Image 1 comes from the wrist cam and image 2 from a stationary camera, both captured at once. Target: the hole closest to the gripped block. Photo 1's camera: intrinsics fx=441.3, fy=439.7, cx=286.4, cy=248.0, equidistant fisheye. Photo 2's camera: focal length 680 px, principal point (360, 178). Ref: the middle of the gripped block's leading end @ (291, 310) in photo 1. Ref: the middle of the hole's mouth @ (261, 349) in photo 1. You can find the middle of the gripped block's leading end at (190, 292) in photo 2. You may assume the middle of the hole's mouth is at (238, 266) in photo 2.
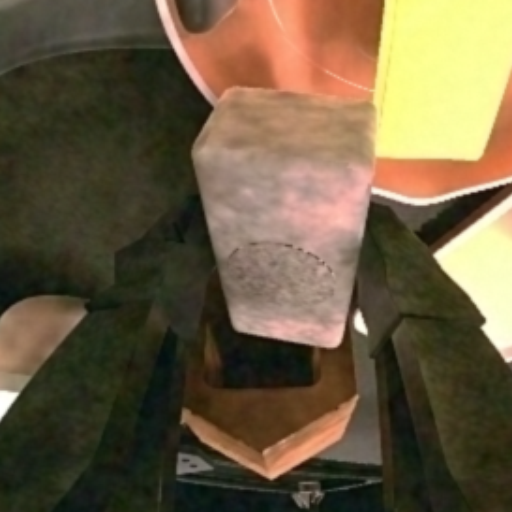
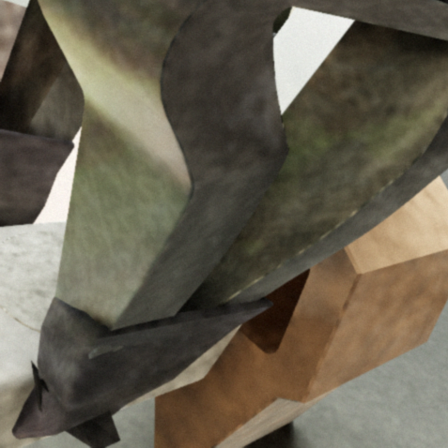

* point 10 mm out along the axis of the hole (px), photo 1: (259, 332)
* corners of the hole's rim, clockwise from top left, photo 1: (207, 314), (316, 311), (322, 386), (202, 388)
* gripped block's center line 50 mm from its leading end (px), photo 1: (290, 178)
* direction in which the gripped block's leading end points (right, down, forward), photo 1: [0.01, 0.61, 0.79]
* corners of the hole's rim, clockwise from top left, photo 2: (205, 178), (315, 260), (273, 360), (173, 272)
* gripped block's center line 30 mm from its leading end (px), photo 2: (52, 324)
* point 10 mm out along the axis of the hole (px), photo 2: (199, 275)
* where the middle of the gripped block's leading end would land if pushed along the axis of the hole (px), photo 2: (194, 291)
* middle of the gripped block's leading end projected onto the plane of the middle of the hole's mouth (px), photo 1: (292, 312)
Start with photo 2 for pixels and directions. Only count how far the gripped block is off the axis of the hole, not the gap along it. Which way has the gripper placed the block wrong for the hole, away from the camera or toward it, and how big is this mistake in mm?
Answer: Away from the camera, 13.9 mm.
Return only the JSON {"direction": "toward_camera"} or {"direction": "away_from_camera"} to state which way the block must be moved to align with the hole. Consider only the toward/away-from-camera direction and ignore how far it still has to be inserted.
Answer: {"direction": "toward_camera"}
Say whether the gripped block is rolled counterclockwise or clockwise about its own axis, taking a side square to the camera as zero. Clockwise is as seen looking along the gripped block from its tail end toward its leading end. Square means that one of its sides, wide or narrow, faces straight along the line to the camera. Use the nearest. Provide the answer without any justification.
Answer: counterclockwise
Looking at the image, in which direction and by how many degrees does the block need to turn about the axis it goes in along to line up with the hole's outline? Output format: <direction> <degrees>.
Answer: counterclockwise 13
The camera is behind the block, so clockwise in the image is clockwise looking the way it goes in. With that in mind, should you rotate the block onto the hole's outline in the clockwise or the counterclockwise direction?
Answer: Rotate it in the counterclockwise direction.
